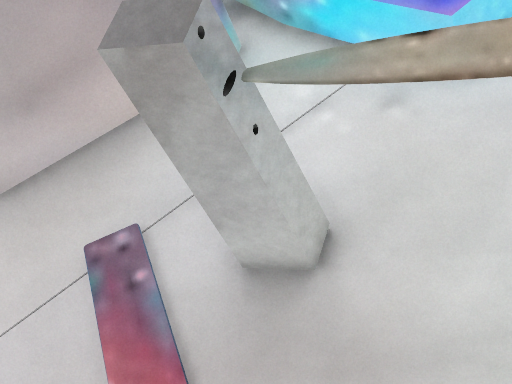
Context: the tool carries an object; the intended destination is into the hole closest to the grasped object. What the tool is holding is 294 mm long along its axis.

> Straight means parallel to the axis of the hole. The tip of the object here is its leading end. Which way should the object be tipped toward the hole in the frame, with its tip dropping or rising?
rising
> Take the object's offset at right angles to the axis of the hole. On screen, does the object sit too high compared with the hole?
Yes
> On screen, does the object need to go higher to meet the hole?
No
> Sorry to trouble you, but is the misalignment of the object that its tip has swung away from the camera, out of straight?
No
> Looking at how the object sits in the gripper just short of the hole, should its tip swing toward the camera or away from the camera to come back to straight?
Its tip should swing 6° away from the camera.
